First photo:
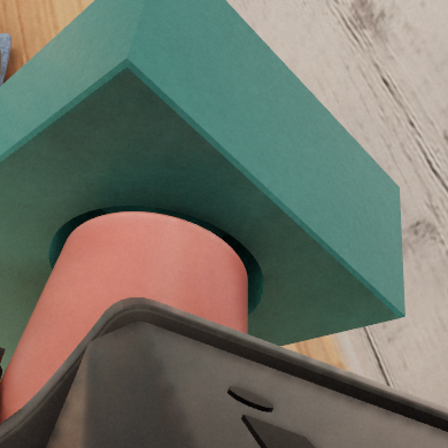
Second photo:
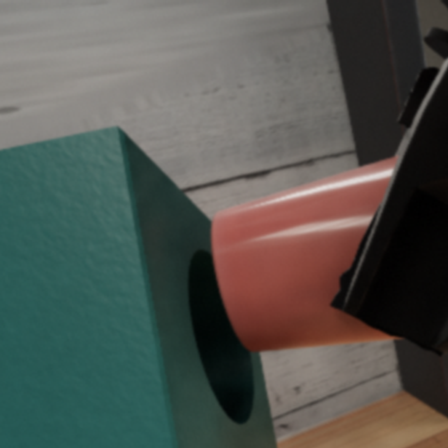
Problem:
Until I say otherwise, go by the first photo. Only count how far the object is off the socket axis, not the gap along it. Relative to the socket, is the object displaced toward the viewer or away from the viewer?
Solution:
Toward the viewer
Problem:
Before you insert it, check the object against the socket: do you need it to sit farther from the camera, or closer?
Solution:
Farther
